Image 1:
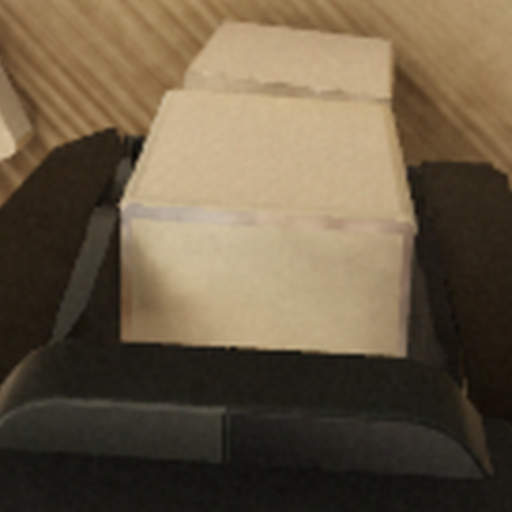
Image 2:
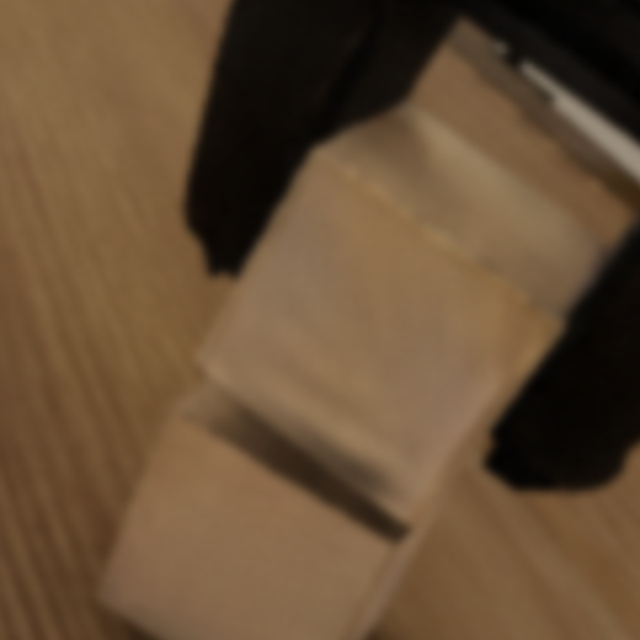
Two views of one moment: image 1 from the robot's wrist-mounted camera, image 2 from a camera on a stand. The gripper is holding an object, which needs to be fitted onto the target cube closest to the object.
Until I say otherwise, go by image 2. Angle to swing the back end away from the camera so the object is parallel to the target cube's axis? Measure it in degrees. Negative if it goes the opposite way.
4

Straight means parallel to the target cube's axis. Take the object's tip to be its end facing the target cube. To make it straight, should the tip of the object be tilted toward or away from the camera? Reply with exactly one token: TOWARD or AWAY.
TOWARD
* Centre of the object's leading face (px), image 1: [274, 200]
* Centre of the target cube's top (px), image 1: [278, 180]
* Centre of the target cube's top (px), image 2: [329, 429]
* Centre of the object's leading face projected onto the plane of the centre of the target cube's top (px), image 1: [279, 183]
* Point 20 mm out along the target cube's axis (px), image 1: [256, 253]

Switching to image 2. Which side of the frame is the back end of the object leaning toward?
Right

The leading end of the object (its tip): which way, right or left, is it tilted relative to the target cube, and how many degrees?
Left, 5°
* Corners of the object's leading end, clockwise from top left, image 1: [165, 86], [398, 103], [380, 311], [157, 292]
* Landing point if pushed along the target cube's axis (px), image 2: [330, 432]
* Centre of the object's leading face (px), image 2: [348, 395]
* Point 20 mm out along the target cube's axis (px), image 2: [401, 287]
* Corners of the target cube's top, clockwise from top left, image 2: [168, 405], [275, 333], [470, 452], [398, 547]
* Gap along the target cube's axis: 5.4 mm
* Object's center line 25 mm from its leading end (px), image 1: [265, 321]
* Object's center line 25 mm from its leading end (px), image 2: [459, 225]

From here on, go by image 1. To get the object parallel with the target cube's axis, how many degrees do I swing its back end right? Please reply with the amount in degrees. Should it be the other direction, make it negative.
-6

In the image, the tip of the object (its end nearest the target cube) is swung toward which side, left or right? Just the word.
left
